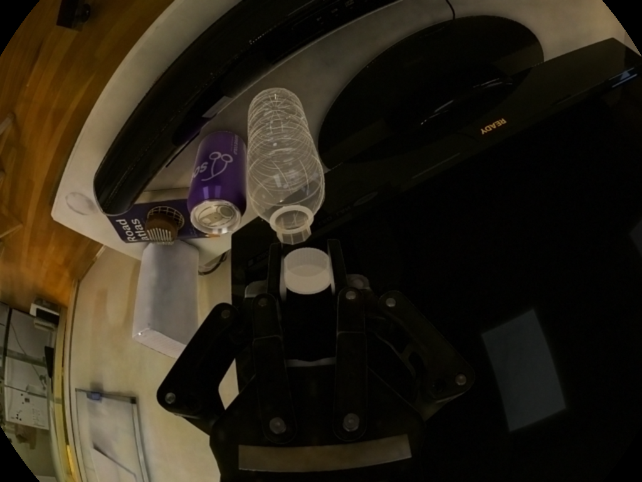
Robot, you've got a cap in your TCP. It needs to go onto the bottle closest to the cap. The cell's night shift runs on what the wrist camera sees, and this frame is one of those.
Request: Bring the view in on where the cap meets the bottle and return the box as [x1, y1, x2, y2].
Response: [250, 170, 360, 280]
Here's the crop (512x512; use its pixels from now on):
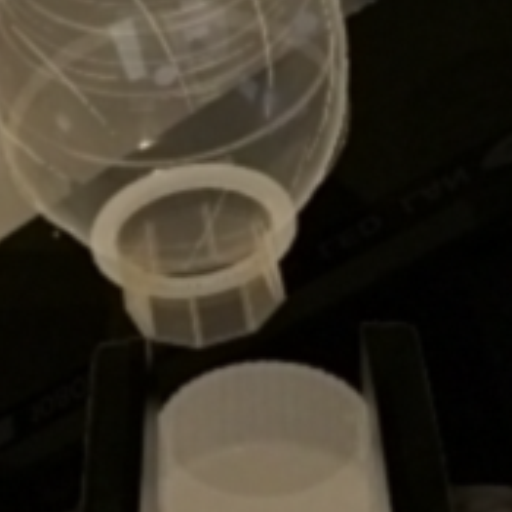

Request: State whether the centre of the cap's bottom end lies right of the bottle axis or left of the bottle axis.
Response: Right

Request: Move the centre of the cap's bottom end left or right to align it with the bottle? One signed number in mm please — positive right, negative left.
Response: -5

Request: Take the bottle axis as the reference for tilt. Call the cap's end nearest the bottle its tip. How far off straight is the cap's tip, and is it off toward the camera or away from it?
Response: 13.8°, away from the camera

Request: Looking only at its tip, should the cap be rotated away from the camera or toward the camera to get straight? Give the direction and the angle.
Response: Toward the camera, 13.8°

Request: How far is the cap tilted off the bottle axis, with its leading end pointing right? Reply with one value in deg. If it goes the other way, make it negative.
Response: 6.7

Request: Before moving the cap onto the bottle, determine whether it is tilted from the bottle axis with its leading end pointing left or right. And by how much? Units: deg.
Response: 6.7° right

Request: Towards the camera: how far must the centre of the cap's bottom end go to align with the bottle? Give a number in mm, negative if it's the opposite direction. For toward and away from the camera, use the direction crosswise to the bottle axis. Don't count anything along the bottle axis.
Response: -7

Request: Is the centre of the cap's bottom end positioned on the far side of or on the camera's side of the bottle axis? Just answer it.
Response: Camera's side
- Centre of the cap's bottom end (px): (264, 437)
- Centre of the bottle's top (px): (206, 303)
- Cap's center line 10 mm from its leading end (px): (267, 496)
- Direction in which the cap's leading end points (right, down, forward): [-0.07, -0.69, 0.72]
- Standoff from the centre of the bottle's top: 27 mm
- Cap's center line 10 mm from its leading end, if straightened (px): (277, 505)
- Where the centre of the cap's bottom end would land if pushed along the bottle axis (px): (233, 273)
